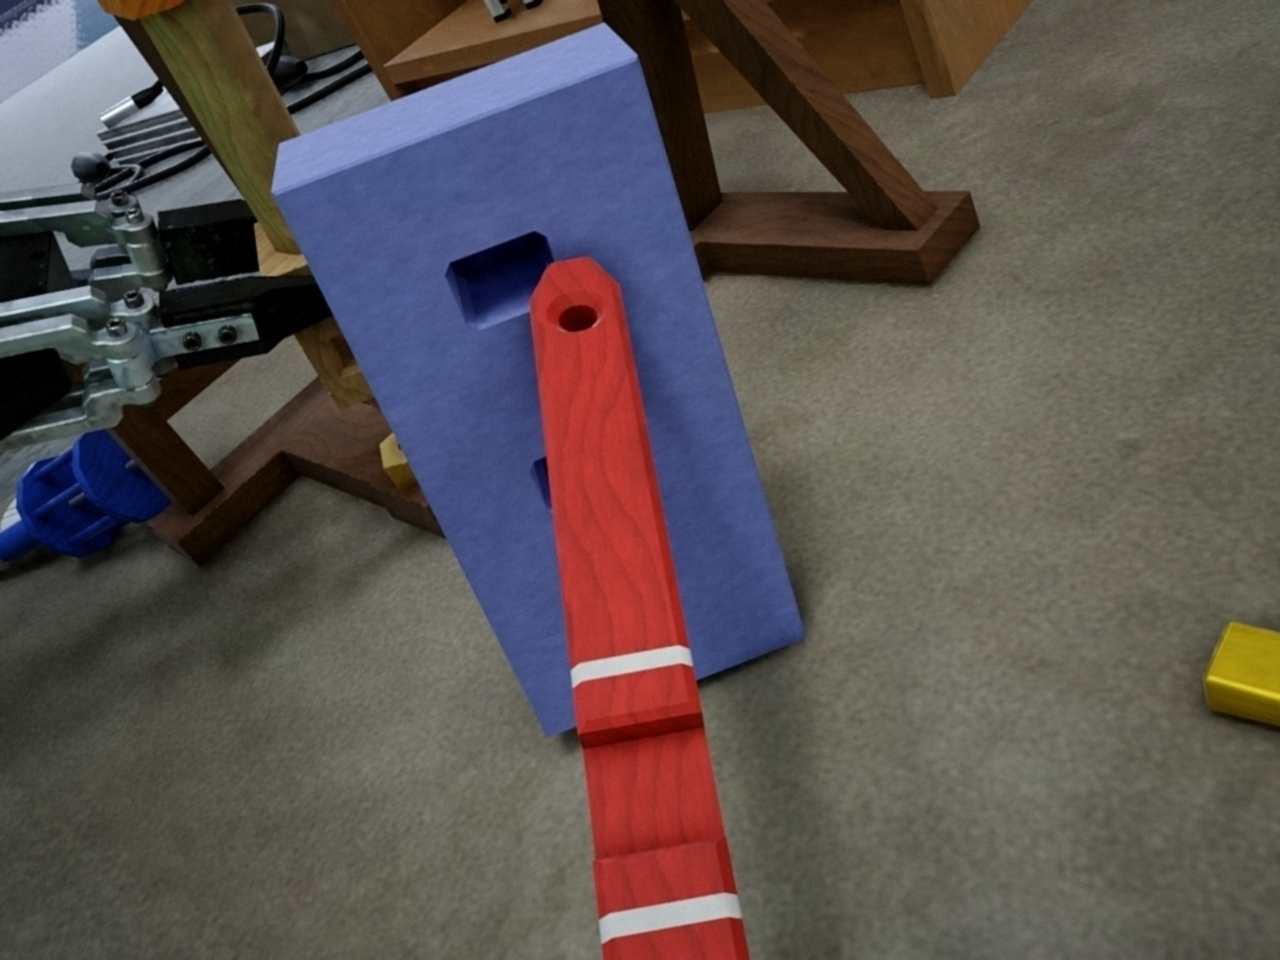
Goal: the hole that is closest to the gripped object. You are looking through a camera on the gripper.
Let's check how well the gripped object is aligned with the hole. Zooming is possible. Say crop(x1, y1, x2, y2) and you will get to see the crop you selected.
crop(340, 190, 730, 580)
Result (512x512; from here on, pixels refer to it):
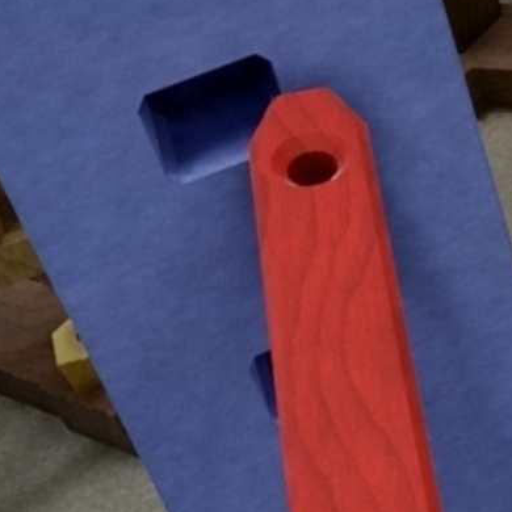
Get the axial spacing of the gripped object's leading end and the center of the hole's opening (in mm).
4.0 mm
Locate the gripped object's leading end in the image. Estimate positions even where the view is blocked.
(305, 115)
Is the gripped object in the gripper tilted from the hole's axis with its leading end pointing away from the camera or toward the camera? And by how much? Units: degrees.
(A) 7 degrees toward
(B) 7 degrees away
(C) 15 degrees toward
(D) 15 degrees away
C
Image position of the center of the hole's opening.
(218, 120)
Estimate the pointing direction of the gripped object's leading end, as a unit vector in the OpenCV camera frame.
[-0.14, -0.75, 0.64]
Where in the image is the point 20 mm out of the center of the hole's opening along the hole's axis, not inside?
(234, 171)
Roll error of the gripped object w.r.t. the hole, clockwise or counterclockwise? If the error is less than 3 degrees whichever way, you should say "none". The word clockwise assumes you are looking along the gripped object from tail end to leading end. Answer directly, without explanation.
clockwise
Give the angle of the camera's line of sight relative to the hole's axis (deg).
23 degrees
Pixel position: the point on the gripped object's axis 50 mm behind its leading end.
(342, 353)
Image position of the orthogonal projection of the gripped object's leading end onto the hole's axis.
(221, 130)
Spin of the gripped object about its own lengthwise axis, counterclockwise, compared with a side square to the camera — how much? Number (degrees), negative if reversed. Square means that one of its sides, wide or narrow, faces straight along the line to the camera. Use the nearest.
2
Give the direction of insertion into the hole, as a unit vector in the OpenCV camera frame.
[-0.22, -0.52, 0.83]
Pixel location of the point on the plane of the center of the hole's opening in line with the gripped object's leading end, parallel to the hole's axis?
(301, 105)
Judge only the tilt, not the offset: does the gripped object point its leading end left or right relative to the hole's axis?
right
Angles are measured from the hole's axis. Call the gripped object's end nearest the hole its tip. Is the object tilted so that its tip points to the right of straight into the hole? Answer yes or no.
yes
